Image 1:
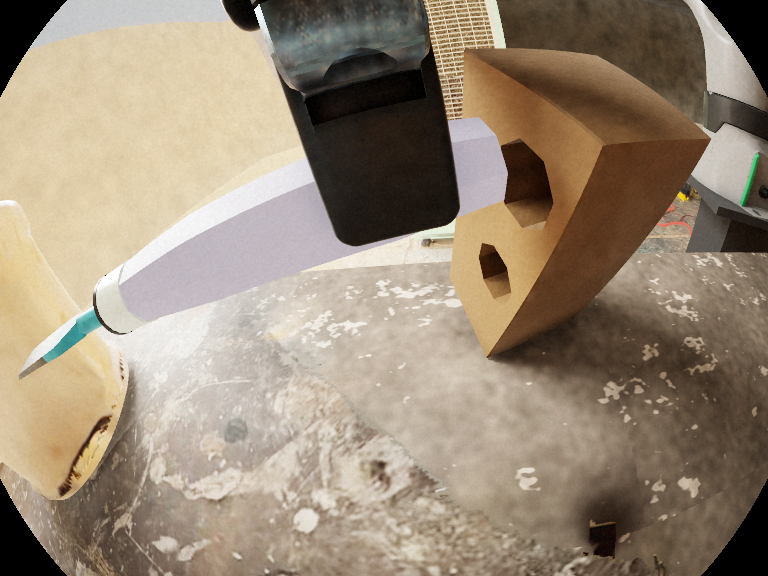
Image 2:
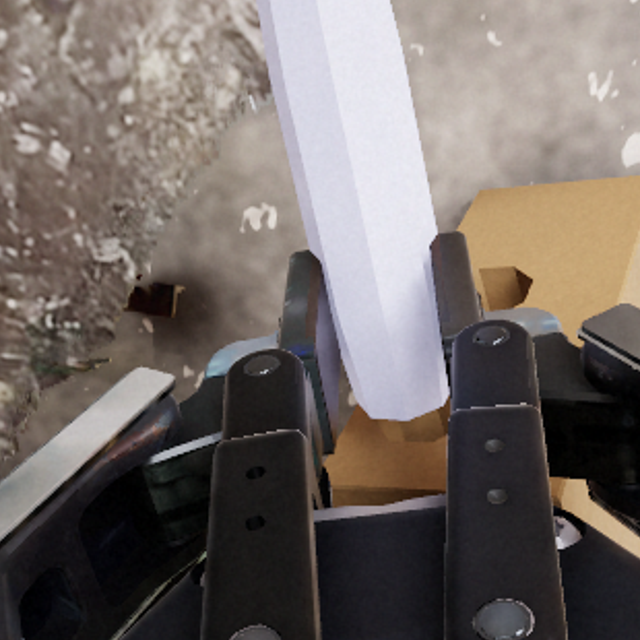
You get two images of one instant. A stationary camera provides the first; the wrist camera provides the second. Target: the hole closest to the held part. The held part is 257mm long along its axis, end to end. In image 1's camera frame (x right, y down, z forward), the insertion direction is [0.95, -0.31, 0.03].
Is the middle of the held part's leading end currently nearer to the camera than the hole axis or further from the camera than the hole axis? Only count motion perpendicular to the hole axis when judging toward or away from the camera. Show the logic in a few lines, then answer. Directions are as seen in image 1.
Image 1: leading end at x=486, y=160, hole at x=521, y=185
Image 2: leading end at x=405, y=392, hole at x=428, y=405
Let g be the gap along the axis, d the offset away from image 1's camera, and s the offset downward in image 1
s ≈ -7.7 mm
In image 1 it looks 6.1 mm out along the axis: 0.84 g + 0.55 d + 0.03 s = 6.1
In image 2 it looks -3.6 mm across the axis (right is positive): 0.97 d - 0.26 s = -3.6
Solving: g = 11.3 mm, d = -5.8 mm
So: nearer

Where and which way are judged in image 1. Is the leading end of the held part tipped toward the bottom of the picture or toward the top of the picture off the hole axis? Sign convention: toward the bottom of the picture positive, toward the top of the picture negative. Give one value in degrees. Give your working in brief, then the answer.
Leading end at x=486, y=160
50 mm back along its center line: x=271, y=228
If it were straight, that would be at x=262, y=227
The difference has a component of 2.7 px toward the bottom of the picture
At about 4.58 px/mm, that's 2.7 / 4.58 = 0.6 mm
Its rear end leans asin(0.6 / 50) = 1° that way, so its leading end points toward the top of the picture
So: -1

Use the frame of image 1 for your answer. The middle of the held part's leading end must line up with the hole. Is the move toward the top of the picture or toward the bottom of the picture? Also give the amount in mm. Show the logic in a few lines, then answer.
Leading end at x=486, y=160, hole at x=521, y=185
Gap along the axis ≈ 11.4 mm
Pushed straight in, it lands at x=526, y=152
Its miss has a component of 31.2 px toward the top of the picture
Scale that way ≈ 4.06 px/mm
Offset = 31.2 / 4.06 = 7.7 mm
So: down, 7.7 mm

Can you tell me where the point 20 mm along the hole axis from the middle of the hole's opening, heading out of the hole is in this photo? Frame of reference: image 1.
x=452, y=203

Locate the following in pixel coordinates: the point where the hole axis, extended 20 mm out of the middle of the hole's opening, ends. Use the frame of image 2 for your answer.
x=403, y=329

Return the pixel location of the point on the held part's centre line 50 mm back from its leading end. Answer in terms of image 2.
x=355, y=159

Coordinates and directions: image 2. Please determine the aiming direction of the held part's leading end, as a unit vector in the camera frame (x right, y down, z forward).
[0.19, 0.86, 0.46]

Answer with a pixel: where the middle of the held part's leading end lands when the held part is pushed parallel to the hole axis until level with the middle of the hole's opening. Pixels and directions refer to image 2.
x=420, y=435

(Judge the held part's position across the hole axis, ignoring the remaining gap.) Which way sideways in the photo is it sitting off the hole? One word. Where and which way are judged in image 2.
left

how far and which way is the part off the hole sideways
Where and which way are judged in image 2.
3.7 mm left
